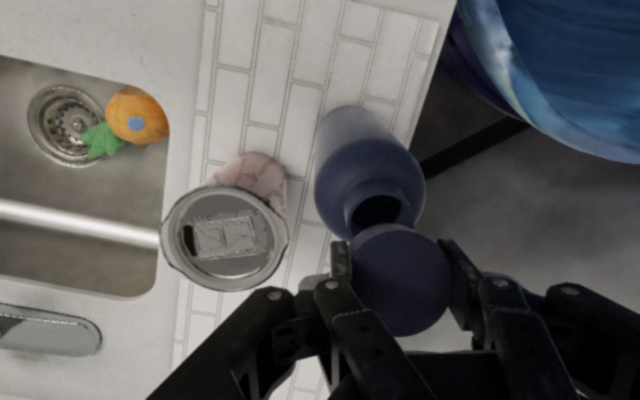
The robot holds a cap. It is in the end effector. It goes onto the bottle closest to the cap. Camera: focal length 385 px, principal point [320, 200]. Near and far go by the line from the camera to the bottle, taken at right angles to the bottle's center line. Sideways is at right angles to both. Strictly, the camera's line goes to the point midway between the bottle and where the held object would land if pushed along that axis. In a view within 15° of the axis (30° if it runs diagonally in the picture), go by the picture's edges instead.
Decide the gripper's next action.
Swing the cap's back end 5.6 degrees left and 17.3 degrees farther from the camera, pivoting on its leading end. Shift the cap 4.2 mm right and 6.2 mm closer to the camera. Then slide it straight on.
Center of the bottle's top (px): [380, 223]
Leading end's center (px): [387, 268]
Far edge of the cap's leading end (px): [403, 311]
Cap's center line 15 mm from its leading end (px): [393, 276]
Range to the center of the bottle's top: 20.9 cm
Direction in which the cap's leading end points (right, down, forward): [0.00, -0.05, 1.00]
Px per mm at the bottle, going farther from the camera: 1.7
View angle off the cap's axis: 16.1 degrees
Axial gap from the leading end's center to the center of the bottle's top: 34.2 mm
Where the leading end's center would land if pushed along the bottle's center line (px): [376, 235]
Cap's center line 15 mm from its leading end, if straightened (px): [393, 287]
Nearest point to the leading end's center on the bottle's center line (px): [392, 254]
